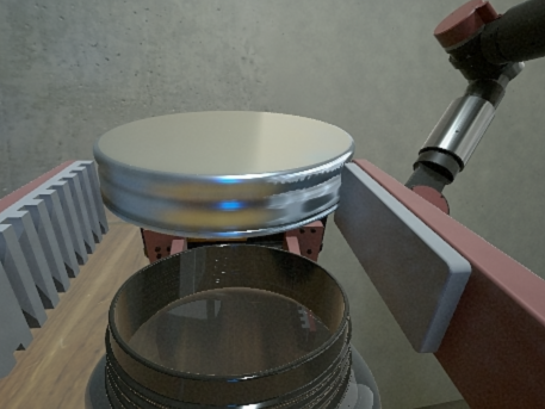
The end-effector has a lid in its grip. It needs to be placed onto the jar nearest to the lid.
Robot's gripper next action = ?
Swing the lid's top 14.7° farther from the camera, pivoting on its lower end. Shift the lid 11.1 mm closer to the camera. Then slide it straight on.
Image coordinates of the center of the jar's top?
(232, 285)
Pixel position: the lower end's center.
(231, 173)
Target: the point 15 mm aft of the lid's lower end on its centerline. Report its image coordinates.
(230, 132)
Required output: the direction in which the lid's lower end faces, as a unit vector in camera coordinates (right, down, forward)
[-0.01, 0.92, 0.40]
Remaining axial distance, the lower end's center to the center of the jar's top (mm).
37.3 mm
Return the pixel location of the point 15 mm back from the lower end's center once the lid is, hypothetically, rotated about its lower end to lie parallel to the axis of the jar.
(231, 131)
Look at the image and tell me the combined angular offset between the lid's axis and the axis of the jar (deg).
14.8°
